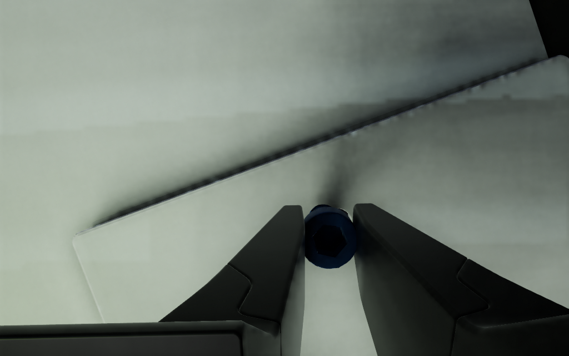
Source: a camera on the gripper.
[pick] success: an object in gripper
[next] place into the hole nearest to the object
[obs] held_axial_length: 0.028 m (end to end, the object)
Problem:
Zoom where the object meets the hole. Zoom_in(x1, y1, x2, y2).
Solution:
zoom_in(270, 160, 380, 270)
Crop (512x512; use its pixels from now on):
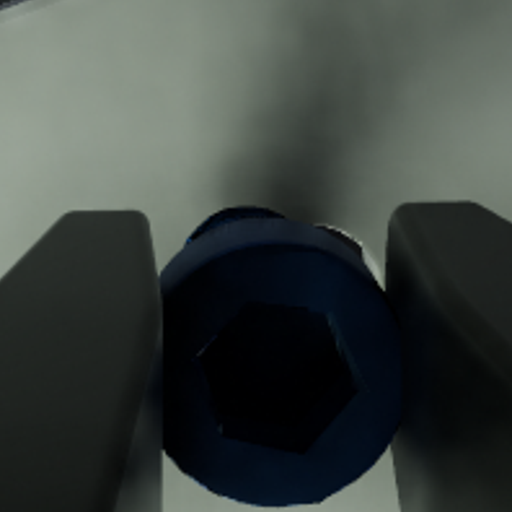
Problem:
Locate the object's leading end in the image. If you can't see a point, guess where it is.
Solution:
x=245, y=273
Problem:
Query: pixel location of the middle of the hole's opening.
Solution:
x=308, y=298
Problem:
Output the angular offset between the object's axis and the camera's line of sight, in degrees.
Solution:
10°
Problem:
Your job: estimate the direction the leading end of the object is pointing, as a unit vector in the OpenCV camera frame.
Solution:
[0.03, -0.09, 1.00]
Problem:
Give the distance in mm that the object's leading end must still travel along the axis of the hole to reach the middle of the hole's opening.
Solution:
Hard to tell from nearly end-on: roughly 0 to 14 mm. A side view would settle it.
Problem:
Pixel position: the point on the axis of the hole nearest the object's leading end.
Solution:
x=313, y=311
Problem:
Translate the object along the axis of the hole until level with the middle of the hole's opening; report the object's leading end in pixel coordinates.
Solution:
x=243, y=261
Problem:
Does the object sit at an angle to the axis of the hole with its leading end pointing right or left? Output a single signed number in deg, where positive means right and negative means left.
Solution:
-1
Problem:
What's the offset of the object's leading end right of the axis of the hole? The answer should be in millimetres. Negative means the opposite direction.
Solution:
-4.0
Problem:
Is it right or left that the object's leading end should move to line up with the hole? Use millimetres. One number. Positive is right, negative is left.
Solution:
4.0
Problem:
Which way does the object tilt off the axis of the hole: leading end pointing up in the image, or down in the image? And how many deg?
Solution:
Up, 1°
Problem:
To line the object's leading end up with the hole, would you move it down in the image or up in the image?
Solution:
Down
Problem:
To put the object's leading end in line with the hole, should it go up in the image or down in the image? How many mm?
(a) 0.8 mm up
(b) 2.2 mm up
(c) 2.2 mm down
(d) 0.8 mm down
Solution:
c
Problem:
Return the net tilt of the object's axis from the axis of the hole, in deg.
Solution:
1°
